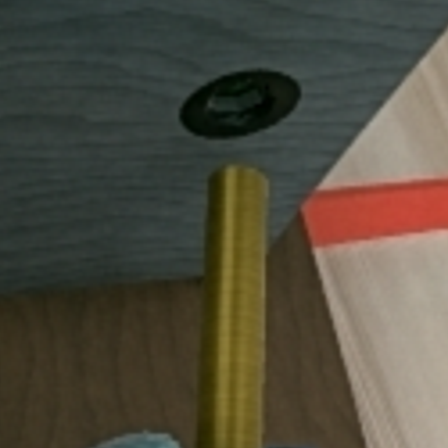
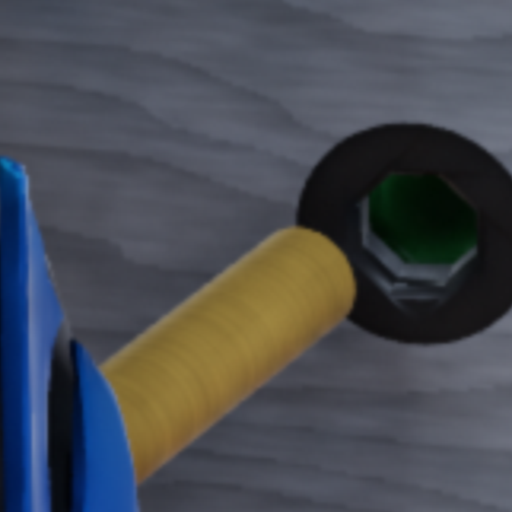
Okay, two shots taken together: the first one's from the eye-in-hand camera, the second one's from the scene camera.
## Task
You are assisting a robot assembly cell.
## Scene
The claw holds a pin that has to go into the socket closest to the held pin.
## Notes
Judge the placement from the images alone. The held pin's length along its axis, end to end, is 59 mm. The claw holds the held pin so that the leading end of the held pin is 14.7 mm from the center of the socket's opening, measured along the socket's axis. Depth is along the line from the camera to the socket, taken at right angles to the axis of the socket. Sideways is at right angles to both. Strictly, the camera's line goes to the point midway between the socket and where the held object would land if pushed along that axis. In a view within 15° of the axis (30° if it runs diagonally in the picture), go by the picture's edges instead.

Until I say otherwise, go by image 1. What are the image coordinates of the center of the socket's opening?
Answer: (240,104)
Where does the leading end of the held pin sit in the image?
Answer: (237,179)
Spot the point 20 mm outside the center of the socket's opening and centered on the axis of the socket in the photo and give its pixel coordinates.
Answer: (270,222)
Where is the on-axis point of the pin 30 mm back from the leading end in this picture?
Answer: (230,380)
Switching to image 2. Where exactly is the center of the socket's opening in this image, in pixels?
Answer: (416,233)
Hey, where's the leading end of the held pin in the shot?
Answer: (309,276)
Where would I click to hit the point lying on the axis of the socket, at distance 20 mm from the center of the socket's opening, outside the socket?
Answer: (358,347)
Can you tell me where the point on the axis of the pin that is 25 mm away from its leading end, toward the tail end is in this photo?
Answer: (140,408)
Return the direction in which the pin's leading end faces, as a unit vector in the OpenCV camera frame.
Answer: [0.38, -0.37, 0.84]
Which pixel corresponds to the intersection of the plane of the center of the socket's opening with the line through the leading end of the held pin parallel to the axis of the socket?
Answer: (353,194)
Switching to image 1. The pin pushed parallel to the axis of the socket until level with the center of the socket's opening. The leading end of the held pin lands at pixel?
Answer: (216,92)
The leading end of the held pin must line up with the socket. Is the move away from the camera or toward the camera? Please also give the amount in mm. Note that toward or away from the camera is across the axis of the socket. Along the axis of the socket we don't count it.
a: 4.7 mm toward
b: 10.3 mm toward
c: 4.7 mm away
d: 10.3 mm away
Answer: c
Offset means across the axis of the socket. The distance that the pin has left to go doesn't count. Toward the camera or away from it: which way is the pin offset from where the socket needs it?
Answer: Toward
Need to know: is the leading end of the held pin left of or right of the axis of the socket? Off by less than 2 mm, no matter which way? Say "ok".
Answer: left
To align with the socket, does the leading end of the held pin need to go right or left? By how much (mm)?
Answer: right, 2.9 mm
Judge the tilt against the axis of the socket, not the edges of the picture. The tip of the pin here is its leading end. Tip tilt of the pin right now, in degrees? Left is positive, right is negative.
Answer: -12°
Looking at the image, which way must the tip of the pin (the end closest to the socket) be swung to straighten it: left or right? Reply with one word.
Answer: left
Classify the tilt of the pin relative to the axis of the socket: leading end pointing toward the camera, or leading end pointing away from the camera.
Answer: away
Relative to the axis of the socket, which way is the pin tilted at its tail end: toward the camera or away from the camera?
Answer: toward
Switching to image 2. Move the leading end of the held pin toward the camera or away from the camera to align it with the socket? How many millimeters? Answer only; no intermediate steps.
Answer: away, 0.4 mm
